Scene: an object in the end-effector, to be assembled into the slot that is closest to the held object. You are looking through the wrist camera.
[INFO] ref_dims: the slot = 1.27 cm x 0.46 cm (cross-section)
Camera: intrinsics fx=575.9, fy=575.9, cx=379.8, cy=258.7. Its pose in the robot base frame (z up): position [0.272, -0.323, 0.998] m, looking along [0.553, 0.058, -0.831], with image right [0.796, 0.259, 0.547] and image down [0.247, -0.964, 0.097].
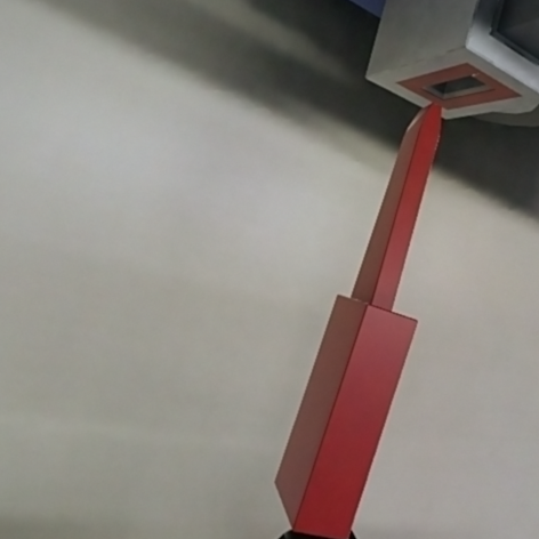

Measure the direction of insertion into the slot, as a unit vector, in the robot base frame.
[0.00, 1.00, 0.01]
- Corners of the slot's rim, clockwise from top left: [424, 87], [471, 77], [491, 89], [443, 98]
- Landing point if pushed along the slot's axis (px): [439, 77]
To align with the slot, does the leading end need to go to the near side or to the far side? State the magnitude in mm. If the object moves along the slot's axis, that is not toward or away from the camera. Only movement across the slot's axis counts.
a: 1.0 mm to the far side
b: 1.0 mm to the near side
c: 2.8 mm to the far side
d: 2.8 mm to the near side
c
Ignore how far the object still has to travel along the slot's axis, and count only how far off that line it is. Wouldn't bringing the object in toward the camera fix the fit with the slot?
No
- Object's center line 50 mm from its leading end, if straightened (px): [356, 376]
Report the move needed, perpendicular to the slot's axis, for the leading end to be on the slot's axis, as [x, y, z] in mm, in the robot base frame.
[4.6, 0.0, -0.2]
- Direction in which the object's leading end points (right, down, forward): [0.31, -0.95, 0.08]
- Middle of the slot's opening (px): [456, 88]
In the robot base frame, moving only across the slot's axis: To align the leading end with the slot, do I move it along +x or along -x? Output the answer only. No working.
+x
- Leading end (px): [430, 108]
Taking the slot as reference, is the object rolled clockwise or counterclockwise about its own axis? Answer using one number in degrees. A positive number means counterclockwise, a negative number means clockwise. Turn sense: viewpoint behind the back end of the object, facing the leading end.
16
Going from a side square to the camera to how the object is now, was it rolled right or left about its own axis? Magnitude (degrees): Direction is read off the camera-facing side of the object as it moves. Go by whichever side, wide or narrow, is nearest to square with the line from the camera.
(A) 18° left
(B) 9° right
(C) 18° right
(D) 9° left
C
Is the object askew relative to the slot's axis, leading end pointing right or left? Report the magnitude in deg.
Right, 3°
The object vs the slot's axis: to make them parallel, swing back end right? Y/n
Yes
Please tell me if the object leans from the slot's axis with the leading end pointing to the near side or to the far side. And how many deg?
Far side, 2°
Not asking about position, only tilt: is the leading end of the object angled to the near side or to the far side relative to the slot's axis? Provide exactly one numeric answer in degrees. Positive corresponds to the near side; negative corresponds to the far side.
-2
